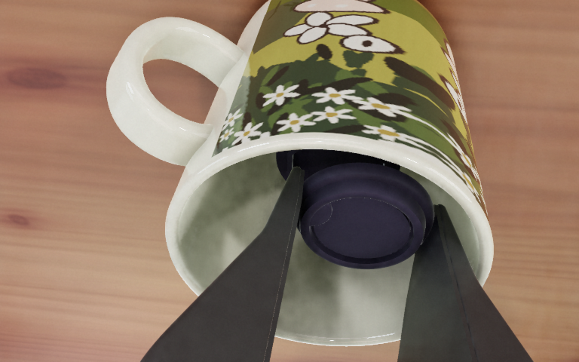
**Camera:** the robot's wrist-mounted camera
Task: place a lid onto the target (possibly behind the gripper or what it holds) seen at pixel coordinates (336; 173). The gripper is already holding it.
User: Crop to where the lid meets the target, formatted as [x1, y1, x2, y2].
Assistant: [240, 60, 510, 330]
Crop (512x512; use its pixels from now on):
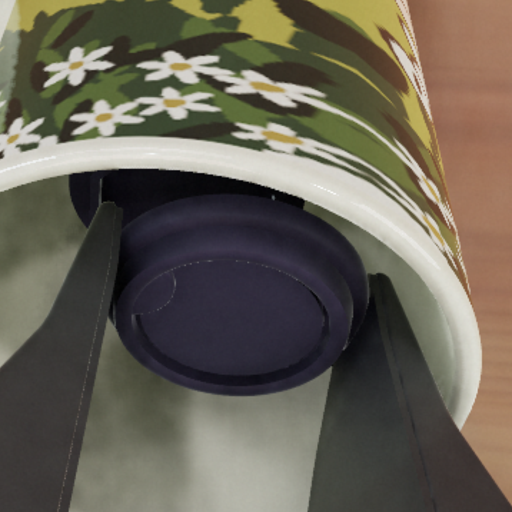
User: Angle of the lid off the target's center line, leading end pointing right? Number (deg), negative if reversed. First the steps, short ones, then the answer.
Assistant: Leading end at [233, 286]
10 mm back along its center line: [228, 344]
If it were straight, that would be at [230, 343]
The difference has a component of 1.3 px left
At about 7.73 px/mm, that's 1.3 / 7.73 = 0.2 mm
Its rear end leans asin(0.2 / 10) = 1° that way, so its leading end points right
So: 1
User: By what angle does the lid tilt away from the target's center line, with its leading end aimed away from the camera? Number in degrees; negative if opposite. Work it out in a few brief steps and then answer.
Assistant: If it were straight, the lid would be seen about 48° from end-on
It's seen about 49° from end-on
Its rear end leans 49 - 48 = 1° away from the camera, so its leading end points toward the camera
So: -1
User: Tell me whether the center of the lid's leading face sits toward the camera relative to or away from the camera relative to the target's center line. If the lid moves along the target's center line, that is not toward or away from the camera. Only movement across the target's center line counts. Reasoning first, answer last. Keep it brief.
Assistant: Leading end at [233, 286], target at [184, 214]
Gap along the axis ≈ 18.2 mm
Pushed straight on, it lands at [237, 193]
Its miss has a component of 24.6 px toward the camera
Scale that way ≈ 4.86 px/mm
Offset = 24.6 / 4.86 = 5.1 mm
So: toward
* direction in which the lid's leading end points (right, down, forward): [0.13, -0.73, 0.67]
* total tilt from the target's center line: 2 degrees
